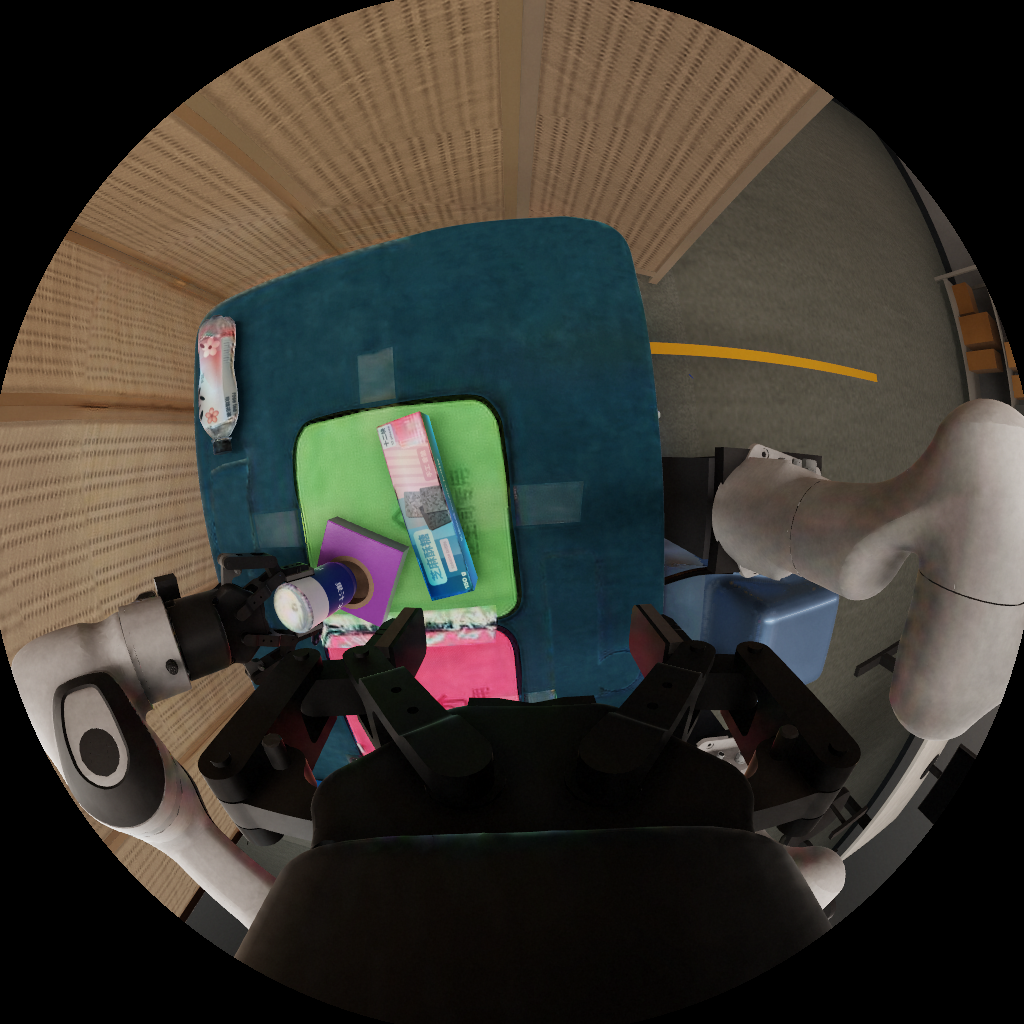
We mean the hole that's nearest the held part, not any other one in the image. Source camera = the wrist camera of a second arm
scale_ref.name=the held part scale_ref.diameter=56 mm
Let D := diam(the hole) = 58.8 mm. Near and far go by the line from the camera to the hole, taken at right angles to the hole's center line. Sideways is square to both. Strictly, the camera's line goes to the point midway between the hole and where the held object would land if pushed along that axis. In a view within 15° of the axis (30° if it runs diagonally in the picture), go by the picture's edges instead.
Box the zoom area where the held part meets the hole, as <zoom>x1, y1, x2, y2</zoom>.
<zoom>230, 510, 370, 650</zoom>
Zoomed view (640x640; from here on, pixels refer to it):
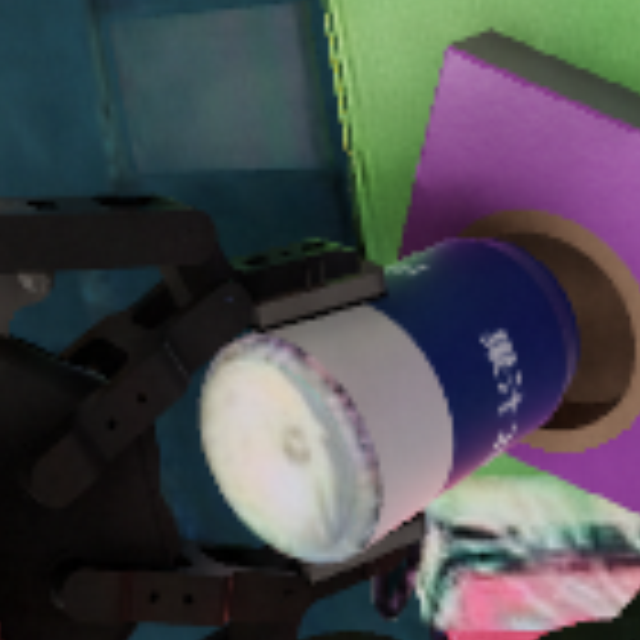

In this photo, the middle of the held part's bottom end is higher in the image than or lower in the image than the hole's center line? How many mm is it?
higher, 7.7 mm

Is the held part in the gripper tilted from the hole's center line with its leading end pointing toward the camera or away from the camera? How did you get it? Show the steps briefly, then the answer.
If it were straight, the held part would be seen about 33° from end-on
It's seen about 40° from end-on
Its back end leans 40 - 33 = 7° away from the camera, so its leading end points toward the camera
=> toward

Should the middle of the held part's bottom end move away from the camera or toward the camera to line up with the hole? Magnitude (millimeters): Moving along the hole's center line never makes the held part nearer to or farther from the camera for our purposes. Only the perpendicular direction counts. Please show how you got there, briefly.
Leading end at [505, 325], hole at [540, 333]
Gap along the axis ≈ 10.0 mm
Pushed straight in, it lands at [520, 313]
Its miss has a component of 4.3 px away from the camera
Scale that way ≈ 2.92 px/mm
Offset = 4.3 / 2.92 = 1.5 mm
=> toward, 1.5 mm

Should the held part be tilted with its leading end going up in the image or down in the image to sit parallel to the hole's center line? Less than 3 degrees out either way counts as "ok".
up

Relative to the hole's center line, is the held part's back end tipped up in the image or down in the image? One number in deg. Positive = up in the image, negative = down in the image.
5
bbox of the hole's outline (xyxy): [449, 232, 635, 430]
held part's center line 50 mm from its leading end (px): [399, 386]
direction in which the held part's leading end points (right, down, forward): [0.13, -0.15, 0.98]
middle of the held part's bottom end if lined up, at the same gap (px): [525, 345]
